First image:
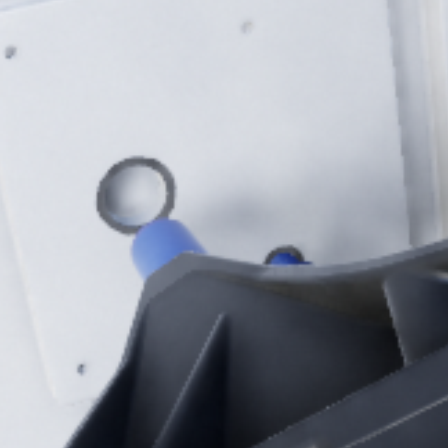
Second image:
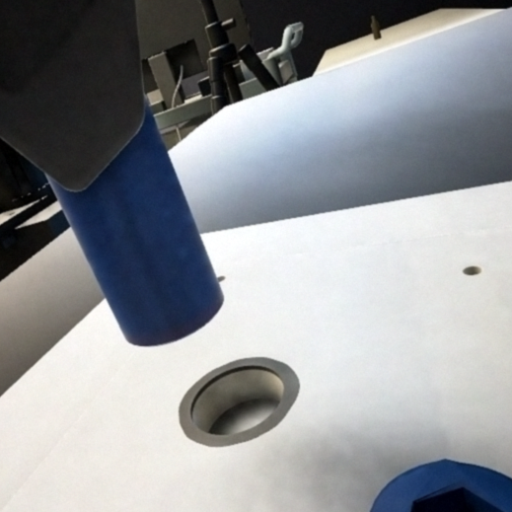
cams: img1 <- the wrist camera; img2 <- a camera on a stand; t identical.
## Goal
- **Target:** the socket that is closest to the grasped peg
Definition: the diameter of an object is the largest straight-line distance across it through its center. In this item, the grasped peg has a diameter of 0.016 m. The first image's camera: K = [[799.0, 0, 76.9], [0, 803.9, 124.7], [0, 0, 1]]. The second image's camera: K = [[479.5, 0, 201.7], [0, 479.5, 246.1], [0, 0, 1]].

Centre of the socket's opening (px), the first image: [136, 196]
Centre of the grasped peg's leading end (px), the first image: [162, 249]
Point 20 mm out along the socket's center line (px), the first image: [157, 223]
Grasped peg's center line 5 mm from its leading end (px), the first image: [168, 257]
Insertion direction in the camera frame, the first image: [-0.18, -0.24, 0.95]
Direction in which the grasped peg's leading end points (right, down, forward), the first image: [-0.17, -0.23, 0.96]
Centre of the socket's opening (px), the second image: [236, 397]
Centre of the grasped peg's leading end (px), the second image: [175, 316]
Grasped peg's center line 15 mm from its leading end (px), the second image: [136, 227]
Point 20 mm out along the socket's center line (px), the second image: [196, 301]
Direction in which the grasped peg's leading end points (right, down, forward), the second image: [0.35, 0.88, 0.32]
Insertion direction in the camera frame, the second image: [0.34, 0.88, 0.33]
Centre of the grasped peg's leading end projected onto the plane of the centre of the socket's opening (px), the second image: [221, 423]
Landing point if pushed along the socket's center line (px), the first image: [139, 218]

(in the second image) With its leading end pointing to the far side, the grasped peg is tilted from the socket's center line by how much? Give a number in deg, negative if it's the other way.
-1

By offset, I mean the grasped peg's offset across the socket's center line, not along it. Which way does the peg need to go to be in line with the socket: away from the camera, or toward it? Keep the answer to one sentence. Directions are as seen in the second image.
It needs to go away from the camera.
